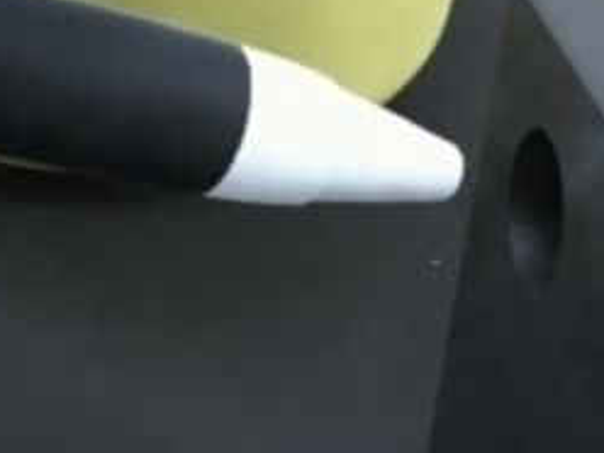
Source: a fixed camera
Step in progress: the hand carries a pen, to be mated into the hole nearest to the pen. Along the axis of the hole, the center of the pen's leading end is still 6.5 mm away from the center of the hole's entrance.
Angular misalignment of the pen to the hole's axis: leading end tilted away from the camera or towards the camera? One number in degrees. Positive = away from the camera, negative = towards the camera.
13

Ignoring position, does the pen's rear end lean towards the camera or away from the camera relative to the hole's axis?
towards

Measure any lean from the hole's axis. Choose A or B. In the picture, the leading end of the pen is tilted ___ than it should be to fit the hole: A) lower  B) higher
A

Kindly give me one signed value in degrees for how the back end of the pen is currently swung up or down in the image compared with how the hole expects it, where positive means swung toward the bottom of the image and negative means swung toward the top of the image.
-11°
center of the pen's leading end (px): (450, 174)
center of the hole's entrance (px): (535, 211)
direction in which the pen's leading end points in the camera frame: [0.80, 0.24, 0.56]
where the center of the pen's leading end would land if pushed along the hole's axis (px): (538, 174)
